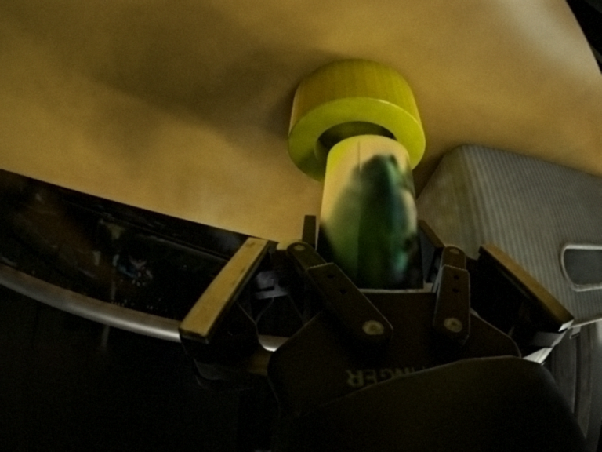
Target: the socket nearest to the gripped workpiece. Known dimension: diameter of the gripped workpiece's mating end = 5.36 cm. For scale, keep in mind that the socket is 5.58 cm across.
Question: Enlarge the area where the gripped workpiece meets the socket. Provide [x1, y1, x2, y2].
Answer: [260, 40, 520, 300]
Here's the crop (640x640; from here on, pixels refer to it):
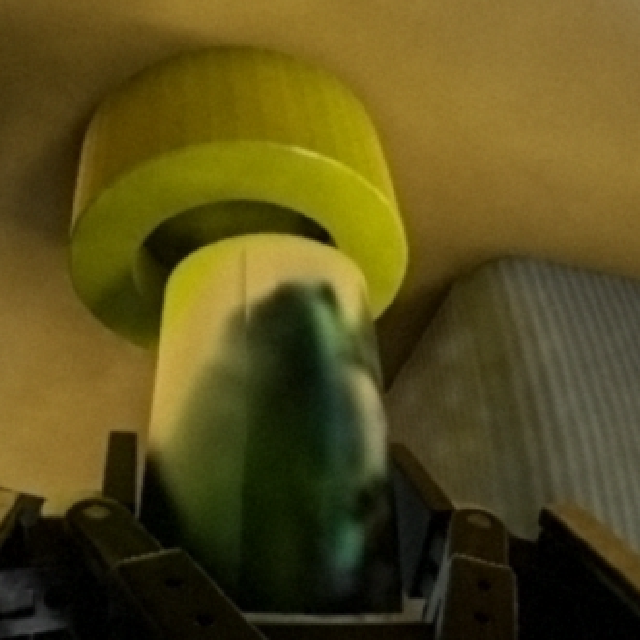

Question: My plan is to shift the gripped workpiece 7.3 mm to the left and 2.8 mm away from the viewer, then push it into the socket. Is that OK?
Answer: No. Tilt the gripped workpiece's rear end 2° to the right and 10° toward the viewer, pivoting on its leading end. Then make that move, and guide it straight in.
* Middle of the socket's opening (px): (238, 275)
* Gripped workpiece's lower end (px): (266, 281)
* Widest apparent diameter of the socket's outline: 209 px
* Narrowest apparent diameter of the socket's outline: 136 px
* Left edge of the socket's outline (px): (134, 282)
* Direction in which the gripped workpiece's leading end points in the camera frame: [0.07, -0.97, 0.25]
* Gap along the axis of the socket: 4.7 mm
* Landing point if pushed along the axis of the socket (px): (265, 267)
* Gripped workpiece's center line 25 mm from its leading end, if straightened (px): (272, 362)
